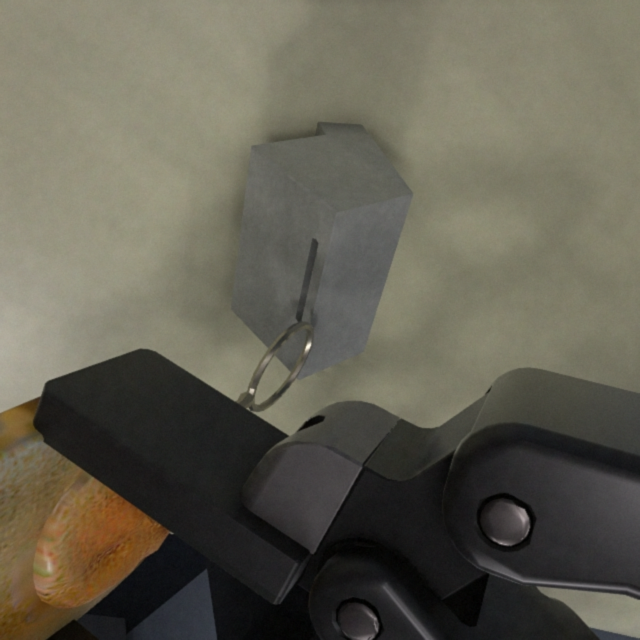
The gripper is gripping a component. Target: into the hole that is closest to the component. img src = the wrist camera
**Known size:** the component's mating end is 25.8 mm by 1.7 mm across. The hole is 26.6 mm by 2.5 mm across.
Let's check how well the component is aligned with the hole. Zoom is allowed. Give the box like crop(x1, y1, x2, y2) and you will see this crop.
crop(80, 200, 430, 550)
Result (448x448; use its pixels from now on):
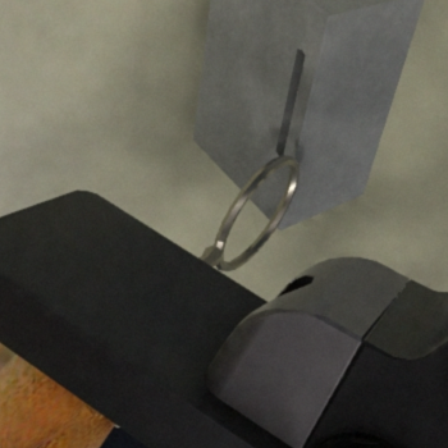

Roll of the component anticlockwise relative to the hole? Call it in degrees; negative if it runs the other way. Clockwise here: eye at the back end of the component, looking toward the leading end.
1

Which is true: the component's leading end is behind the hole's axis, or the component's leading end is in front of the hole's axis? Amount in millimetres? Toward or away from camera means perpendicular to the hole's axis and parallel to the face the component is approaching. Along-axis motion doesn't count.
8 mm behind

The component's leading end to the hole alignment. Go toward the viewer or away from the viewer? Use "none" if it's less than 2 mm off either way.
Toward

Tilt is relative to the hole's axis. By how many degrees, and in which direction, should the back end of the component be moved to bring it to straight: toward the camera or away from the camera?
25°, away from the camera

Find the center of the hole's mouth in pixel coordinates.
[289, 105]

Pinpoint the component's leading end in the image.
[289, 197]

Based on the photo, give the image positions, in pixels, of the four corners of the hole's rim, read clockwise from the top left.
[297, 46], [305, 53], [282, 159], [275, 152]

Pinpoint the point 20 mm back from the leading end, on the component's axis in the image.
[238, 223]

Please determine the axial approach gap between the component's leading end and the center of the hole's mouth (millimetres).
3

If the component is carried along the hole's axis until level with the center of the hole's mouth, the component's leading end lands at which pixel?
[299, 193]
